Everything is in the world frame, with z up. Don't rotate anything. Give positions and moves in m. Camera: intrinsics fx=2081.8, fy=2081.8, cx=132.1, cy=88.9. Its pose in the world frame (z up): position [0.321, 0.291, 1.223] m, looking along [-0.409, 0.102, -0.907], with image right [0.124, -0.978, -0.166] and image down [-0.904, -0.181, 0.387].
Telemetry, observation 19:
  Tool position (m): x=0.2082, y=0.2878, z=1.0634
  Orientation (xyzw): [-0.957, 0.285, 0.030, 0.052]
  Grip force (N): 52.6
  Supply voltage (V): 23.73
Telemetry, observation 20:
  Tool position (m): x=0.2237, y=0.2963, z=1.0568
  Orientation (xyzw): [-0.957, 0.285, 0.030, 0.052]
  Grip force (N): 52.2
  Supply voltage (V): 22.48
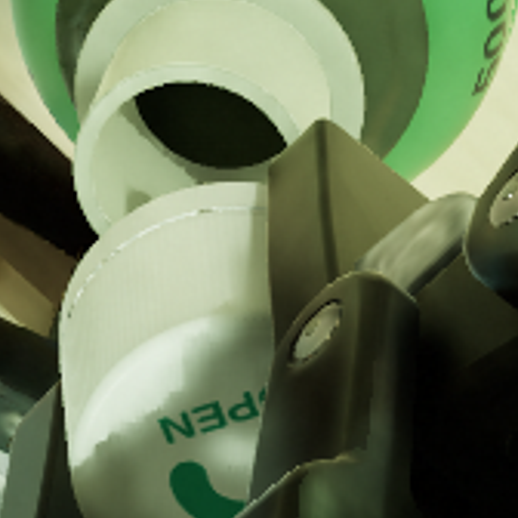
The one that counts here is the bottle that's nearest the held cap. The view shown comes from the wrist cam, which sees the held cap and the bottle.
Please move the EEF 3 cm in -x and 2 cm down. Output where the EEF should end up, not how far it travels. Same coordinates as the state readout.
x=0.1937, y=0.2963, z=1.0368
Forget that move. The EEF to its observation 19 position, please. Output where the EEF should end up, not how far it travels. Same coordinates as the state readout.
x=0.2082, y=0.2878, z=1.0634
